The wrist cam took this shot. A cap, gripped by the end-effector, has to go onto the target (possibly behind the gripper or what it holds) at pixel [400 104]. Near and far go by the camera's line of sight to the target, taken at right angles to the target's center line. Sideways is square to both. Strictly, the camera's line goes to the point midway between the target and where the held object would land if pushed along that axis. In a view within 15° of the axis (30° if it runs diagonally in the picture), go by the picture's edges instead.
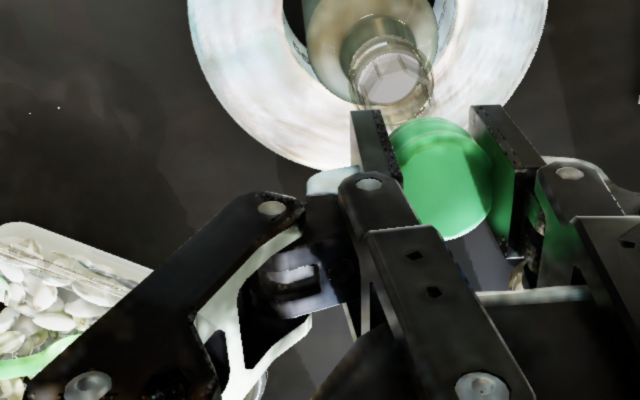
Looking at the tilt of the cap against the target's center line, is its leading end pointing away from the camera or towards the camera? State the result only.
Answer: Away

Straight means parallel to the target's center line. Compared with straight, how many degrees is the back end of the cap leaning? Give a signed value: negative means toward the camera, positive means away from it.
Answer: -6°

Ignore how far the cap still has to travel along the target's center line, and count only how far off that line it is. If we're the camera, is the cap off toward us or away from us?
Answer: away from us

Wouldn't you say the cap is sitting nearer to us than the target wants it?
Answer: No

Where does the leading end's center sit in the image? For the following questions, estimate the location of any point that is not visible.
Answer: (426, 165)

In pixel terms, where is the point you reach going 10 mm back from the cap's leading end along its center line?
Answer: (434, 179)

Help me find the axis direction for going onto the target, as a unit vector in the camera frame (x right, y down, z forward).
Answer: [-0.05, -0.47, 0.88]

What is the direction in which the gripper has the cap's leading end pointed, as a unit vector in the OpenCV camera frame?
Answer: [-0.05, -0.36, 0.93]

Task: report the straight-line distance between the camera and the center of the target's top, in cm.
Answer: 19.3 cm

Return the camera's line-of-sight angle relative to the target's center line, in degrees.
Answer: 22

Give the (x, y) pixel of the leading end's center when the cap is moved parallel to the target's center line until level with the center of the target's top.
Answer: (408, 125)

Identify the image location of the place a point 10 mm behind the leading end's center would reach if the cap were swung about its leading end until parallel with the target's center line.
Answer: (434, 183)
